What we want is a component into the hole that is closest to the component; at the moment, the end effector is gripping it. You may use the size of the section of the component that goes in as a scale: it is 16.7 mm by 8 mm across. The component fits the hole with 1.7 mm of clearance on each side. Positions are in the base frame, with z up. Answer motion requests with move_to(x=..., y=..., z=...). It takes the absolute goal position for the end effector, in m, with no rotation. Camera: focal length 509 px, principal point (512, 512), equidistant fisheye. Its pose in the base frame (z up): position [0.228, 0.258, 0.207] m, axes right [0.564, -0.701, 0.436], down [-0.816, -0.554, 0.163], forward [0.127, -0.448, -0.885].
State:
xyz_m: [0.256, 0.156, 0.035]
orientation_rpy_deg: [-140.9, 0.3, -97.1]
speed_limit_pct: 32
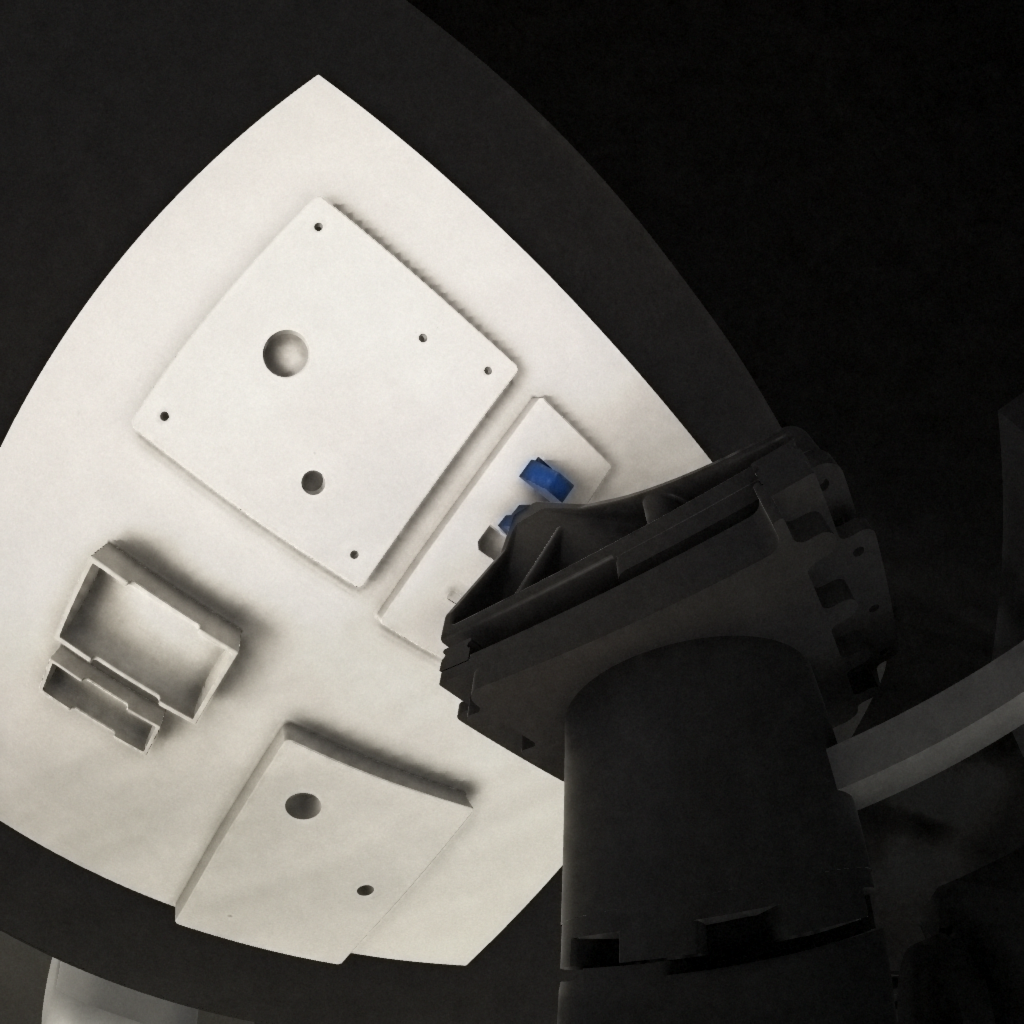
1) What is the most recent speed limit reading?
32%
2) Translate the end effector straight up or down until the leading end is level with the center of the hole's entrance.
move_to(x=0.256, y=0.156, z=0.033)
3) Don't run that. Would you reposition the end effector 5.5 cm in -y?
move_to(x=0.256, y=0.101, z=0.035)
